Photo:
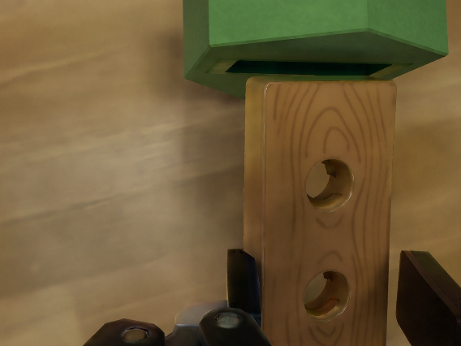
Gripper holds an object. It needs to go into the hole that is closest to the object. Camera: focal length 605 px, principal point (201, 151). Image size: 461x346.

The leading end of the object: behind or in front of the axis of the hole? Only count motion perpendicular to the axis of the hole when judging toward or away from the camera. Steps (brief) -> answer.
Leading end at (322, 75), hole at (307, 68)
Gap along the axis ≈ 6.6 mm
Pushed straight in, it lands at (322, 51)
Its miss has a component of 16.2 px toward the viewer
Scale that way ≈ 0.84 px/mm
Offset = 16.2 / 0.84 = 19.3 mm
=> in front

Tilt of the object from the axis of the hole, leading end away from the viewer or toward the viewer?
toward

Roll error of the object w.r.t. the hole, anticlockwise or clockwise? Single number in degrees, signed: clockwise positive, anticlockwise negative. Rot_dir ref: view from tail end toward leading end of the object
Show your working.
Across its leading end, its midline runs from (256, 75) to (383, 75)
Matched to the hole, that would run from (249, 75) to (392, 75)
So it's rolled about 12° clockwise
=> 12

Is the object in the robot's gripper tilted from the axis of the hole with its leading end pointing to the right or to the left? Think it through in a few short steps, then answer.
Leading end at (322, 75)
50 mm back along its center line: (317, 259)
If it were straight, that would be at (329, 267)
The difference has a component of 11.3 px to the left
At about 3.84 px/mm, that's 11.3 / 3.84 = 2.9 mm
Its tail end leans asin(2.9 / 50) = 3° that way, so its leading end points to the right
=> right

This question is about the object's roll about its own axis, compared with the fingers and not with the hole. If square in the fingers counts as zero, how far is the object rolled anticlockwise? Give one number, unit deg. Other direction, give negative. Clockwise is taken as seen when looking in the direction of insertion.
-24
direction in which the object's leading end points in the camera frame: [0.00, -0.99, -0.13]
